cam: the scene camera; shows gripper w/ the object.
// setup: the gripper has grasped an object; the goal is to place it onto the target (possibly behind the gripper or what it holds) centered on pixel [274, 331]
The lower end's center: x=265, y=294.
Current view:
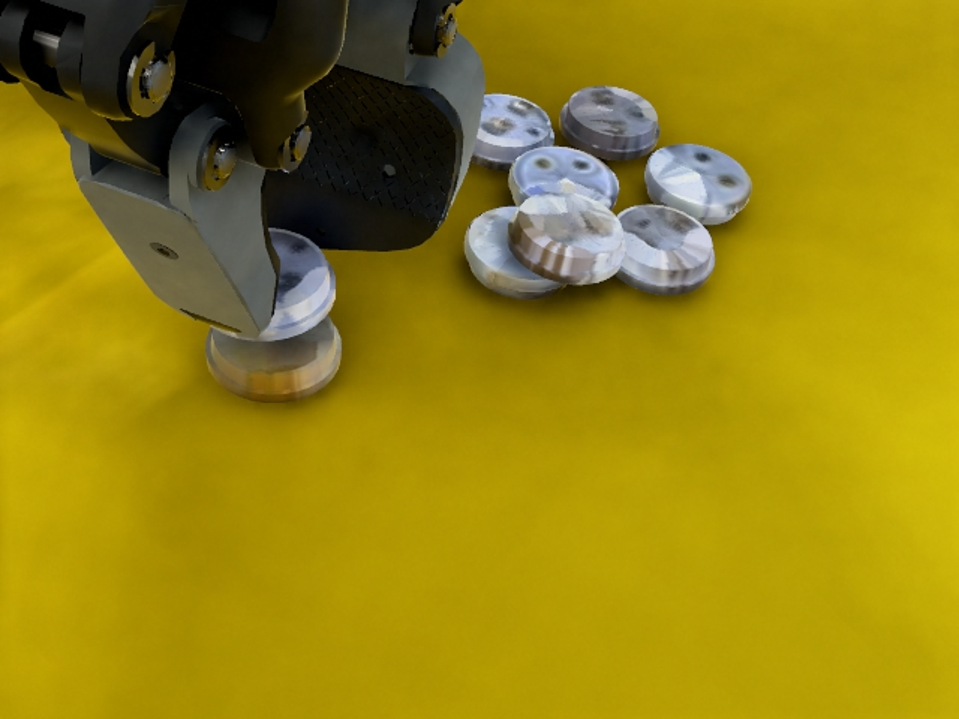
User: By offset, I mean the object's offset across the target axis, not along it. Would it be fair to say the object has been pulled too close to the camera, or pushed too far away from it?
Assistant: pushed

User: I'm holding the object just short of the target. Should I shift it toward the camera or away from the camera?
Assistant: I should shift it toward the camera.

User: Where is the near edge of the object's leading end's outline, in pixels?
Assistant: x=265, y=343

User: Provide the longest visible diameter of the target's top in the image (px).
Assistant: 123

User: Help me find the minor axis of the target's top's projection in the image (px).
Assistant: 84

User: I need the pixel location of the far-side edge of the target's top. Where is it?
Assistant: x=273, y=290

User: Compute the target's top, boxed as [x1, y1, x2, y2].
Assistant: [212, 291, 334, 374]

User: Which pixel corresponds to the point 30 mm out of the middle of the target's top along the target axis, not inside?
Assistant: x=272, y=207

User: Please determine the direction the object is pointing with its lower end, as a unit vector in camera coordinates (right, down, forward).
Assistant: [-0.09, 0.70, 0.71]

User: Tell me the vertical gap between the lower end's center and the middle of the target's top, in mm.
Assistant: 9.0

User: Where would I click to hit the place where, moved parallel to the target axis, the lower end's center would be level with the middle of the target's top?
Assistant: x=266, y=328

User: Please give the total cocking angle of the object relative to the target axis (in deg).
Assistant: 2.2
